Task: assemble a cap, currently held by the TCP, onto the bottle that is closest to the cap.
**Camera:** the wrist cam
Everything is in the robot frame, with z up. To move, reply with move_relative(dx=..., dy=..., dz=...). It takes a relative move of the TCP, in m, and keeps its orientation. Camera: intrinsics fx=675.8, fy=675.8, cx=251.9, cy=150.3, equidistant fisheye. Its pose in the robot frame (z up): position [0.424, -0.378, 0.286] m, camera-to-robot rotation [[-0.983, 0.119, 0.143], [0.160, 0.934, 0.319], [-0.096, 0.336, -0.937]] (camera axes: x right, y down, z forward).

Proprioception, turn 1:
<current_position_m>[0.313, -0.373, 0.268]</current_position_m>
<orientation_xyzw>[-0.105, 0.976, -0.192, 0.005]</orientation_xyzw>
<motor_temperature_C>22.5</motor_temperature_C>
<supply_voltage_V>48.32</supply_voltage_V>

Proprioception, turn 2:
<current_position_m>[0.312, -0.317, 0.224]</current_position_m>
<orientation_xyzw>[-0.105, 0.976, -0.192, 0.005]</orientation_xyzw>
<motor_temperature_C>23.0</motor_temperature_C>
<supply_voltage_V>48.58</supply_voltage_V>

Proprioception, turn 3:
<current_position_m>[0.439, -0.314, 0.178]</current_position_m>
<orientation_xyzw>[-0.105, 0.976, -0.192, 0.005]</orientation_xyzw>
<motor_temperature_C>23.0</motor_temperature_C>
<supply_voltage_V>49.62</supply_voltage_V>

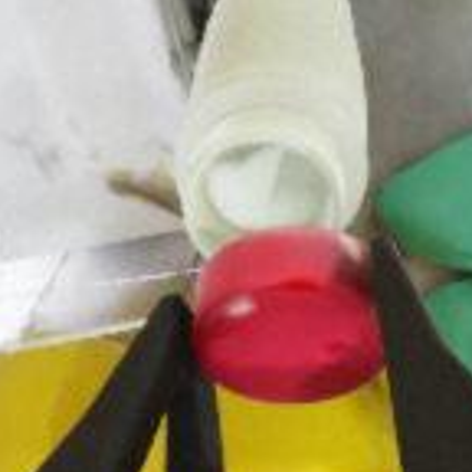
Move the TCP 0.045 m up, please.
move_relative(dx=0.000, dy=0.000, dz=0.045)

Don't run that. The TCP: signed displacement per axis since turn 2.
[0.127, 0.003, -0.046]
